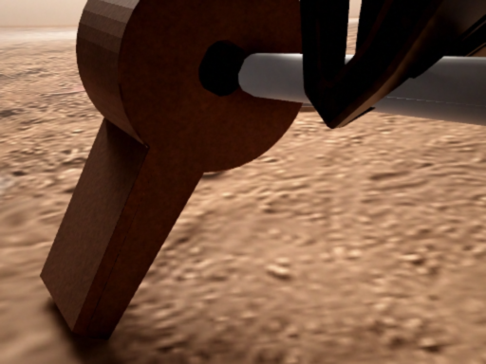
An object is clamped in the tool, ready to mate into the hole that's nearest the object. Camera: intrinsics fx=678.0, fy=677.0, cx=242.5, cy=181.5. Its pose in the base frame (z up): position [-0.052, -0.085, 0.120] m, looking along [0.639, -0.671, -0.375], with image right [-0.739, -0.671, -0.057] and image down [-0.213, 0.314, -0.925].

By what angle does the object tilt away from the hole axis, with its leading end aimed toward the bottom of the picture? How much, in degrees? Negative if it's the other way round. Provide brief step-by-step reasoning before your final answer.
Leading end at (256, 75)
50 mm back along its center line: (360, 82)
If it were straight, that would be at (361, 110)
The difference has a component of 26.4 px toward the top of the picture
At about 4.26 px/mm, that's 26.4 / 4.26 = 6.2 mm
Its back end leans asin(6.2 / 50) = 7° that way, so its leading end points toward the bottom of the picture
So: 7
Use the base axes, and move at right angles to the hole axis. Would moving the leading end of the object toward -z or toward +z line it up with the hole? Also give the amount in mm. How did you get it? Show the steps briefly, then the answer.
Move toward the bottom of the picture ≈ 1.4 mm, along [0.14, 0.41, -0.90]
Move further from the camera ≈ -10.9 mm, along [-0.29, -0.85, -0.43]
z: 1.4 × -0.9 + -10.9 × -0.43 = 3.4 mm
So: 3.4 mm +z
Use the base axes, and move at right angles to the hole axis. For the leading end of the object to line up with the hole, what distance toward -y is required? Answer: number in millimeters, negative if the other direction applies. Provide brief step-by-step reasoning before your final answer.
Move toward the bottom of the picture ≈ 1.4 mm, along [0.14, 0.41, -0.90]
Move further from the camera ≈ -10.9 mm, along [-0.29, -0.85, -0.43]
y: 1.4 × 0.41 + -10.9 × -0.85 = 9.8 mm
So: -9.8
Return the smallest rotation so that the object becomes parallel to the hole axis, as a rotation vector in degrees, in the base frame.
[-3, -8, 0]
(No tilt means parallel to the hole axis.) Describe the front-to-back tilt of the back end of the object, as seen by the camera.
Leaning toward the camera
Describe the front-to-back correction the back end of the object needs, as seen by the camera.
Leaning away from the camera
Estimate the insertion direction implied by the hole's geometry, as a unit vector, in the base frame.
[0.95, -0.32, 0.00]
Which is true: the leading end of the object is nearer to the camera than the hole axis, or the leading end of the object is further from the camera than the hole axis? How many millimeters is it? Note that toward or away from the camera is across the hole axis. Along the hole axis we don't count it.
10.9 mm further
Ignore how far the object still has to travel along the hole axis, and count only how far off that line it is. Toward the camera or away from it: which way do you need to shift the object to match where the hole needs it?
Toward
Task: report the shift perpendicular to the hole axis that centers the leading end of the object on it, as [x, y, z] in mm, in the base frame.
[3.3, 9.9, 3.5]
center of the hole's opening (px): (223, 68)
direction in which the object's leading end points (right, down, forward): [-0.47, -0.17, 0.86]
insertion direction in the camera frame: [-0.49, -0.30, 0.82]
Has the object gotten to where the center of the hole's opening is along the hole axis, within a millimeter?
yes
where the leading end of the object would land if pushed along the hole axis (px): (254, 74)
